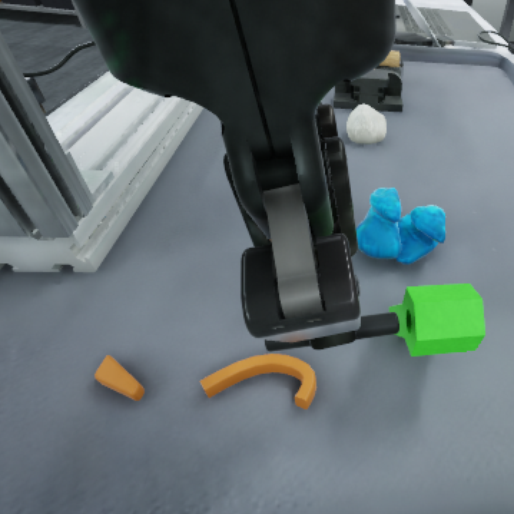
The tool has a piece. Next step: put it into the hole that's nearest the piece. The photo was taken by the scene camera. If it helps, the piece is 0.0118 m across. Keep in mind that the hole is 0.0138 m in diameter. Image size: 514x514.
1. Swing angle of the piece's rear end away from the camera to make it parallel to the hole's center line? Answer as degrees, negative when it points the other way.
+1
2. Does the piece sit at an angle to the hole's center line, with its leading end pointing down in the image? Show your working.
Leading end at (397,322)
50 mm back along its center line: (302,335)
If it were straight, that would be at (301,329)
The difference has a component of 6.1 px down in the image
At about 1.97 px/mm, that's 6.1 / 1.97 = 3.1 mm
Its rear end leans asin(3.1 / 50) = 4° that way, so its leading end points up in the image
=> No
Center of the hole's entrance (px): (408,321)
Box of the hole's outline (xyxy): [406, 308, 411, 334]
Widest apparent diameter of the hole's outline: 25 px
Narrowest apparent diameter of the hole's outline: 5 px
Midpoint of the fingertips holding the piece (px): (334,329)
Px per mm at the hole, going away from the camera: 0.4
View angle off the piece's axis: 79°
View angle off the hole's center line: 78°
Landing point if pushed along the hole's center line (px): (410,321)
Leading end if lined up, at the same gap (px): (396,322)
